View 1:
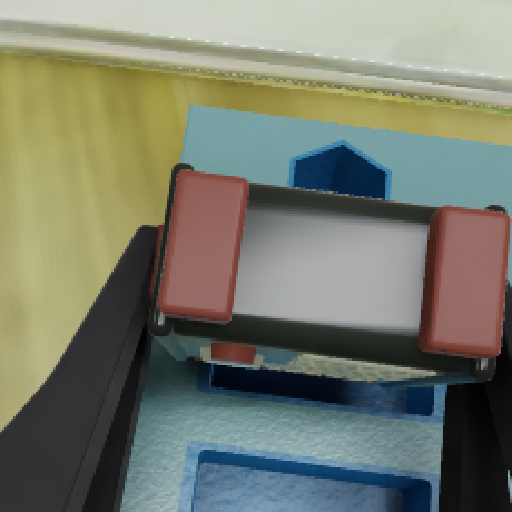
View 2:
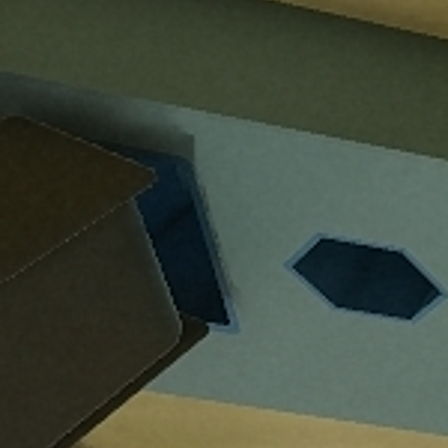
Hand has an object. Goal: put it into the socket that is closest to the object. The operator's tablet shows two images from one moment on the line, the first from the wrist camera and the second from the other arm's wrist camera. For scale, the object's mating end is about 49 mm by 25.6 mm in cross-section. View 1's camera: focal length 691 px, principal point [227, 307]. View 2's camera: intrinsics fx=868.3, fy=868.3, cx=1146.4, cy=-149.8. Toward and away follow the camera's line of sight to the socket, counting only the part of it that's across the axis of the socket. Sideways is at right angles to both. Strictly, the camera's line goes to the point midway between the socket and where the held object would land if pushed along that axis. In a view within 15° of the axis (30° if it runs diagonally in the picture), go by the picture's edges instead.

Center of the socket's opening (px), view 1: [325, 344]
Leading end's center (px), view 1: [289, 318]
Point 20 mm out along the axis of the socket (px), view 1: [342, 315]
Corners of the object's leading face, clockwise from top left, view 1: [190, 250], [400, 279], [389, 388], [175, 358]
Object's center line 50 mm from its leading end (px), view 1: [322, 279]
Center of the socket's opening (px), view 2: [127, 237]
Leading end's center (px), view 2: [130, 223]
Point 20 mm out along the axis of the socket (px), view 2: [4, 347]
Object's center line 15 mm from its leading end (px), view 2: [17, 300]
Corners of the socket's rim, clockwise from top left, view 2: [3, 132], [183, 166], [231, 326], [78, 301]
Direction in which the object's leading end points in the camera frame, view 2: [0.19, -0.45, 0.88]
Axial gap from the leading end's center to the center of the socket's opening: 2.4 mm
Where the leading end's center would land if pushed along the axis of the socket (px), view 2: [143, 212]
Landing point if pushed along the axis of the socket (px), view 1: [287, 322]
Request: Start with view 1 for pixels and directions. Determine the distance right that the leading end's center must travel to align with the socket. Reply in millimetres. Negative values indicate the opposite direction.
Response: 9.8
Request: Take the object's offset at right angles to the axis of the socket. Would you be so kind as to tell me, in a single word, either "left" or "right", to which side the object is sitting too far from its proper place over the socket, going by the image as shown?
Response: left
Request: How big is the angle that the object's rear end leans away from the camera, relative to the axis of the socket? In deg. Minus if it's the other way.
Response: -11.1
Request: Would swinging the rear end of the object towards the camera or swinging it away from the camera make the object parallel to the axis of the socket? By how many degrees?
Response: Away, 11.1°
